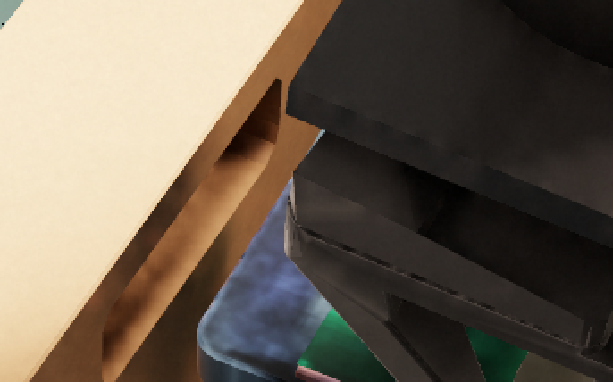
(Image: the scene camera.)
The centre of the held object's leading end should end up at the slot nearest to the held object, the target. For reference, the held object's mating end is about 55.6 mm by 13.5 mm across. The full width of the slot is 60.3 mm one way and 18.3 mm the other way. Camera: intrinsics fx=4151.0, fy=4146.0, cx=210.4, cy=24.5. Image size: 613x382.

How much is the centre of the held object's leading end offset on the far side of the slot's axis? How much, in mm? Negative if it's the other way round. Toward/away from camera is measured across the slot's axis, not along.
-2

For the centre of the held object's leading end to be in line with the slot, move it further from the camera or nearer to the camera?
further

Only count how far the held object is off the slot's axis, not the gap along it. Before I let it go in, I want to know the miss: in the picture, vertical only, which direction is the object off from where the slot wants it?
Up

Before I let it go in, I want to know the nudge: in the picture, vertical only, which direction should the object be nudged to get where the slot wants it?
Down

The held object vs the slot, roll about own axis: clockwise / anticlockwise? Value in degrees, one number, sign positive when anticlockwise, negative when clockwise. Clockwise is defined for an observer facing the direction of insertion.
3
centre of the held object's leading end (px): (264, 238)
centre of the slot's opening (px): (194, 231)
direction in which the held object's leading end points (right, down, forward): [-0.90, -0.33, 0.30]
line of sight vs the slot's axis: 73°
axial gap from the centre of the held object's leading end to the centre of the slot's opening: 12 mm
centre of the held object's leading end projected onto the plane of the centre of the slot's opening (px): (197, 212)
